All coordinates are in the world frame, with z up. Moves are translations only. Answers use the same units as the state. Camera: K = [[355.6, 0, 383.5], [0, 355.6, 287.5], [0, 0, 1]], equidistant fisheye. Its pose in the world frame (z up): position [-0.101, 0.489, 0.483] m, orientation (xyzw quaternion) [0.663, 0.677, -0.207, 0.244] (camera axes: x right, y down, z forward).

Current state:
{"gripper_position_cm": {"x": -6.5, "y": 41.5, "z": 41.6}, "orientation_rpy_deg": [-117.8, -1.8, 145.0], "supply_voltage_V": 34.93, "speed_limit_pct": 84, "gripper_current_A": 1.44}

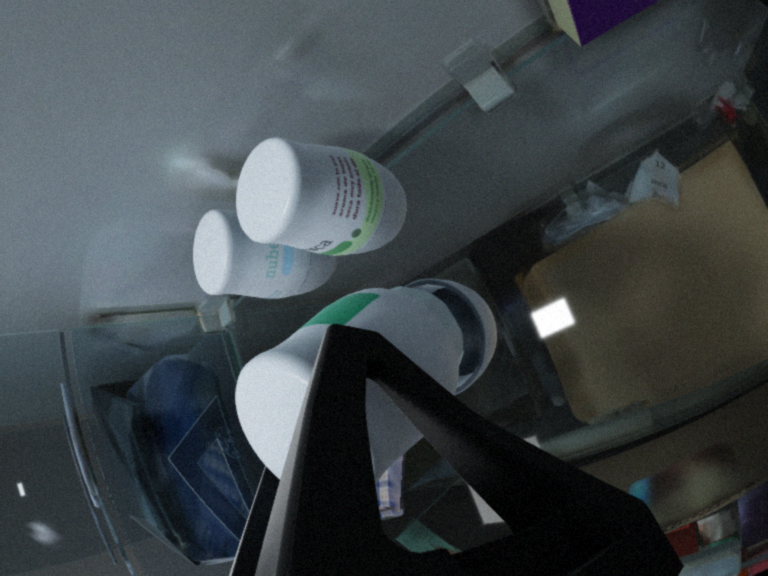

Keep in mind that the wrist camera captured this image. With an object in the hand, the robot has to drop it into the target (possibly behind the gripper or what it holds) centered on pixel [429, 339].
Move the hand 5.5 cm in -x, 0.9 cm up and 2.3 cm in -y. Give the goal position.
{"x": -12.0, "y": 39.2, "z": 42.5}
